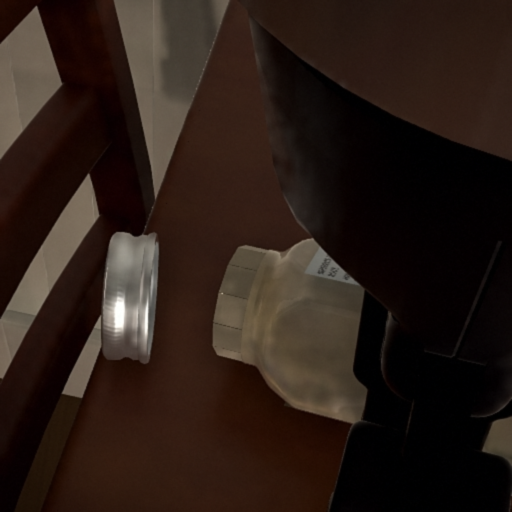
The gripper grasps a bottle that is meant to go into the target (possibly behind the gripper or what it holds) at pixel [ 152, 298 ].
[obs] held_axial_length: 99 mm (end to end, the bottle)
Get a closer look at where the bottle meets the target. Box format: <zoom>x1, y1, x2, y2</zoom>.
<zoom>140, 150, 410, 420</zoom>
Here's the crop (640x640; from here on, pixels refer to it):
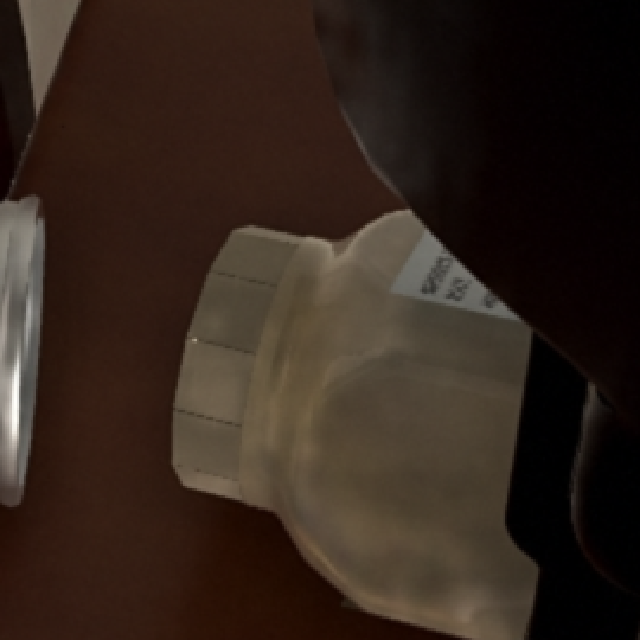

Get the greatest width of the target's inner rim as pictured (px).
270 px

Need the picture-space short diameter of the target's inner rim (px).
15 px

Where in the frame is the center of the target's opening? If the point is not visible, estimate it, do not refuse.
(30, 350)

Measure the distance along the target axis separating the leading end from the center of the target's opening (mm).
24.5 mm

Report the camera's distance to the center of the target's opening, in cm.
24.7 cm

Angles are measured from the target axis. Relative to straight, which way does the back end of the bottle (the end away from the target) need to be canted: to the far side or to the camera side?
Far side

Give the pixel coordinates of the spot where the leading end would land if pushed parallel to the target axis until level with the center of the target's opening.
(29, 342)

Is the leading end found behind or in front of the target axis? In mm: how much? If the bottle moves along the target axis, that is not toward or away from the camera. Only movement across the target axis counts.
Can't tell exactly from this view: probably between 22.0 mm in front and 1.0 mm behind. A closer look or another angle would help.

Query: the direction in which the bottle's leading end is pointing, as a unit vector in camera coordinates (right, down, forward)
[-0.95, -0.21, 0.22]

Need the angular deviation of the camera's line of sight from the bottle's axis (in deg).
76°

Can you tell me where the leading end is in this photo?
(217, 354)

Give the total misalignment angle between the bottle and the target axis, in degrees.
19°
